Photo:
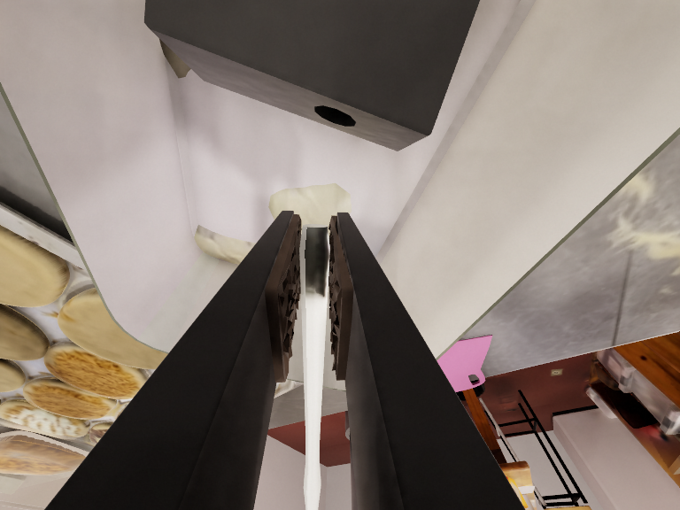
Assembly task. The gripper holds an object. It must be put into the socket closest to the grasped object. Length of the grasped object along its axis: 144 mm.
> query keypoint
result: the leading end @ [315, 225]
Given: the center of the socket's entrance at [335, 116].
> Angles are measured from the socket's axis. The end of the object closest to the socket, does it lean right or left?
It leans left.
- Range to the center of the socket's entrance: 7.1 cm
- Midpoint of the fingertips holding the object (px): [315, 246]
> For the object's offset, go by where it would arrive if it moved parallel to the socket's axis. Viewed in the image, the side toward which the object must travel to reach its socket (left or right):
Left
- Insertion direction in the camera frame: [0.29, -0.93, -0.24]
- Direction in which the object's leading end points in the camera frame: [0.04, -0.96, -0.26]
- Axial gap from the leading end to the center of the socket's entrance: 3.01 cm
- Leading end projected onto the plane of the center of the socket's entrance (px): [343, 122]
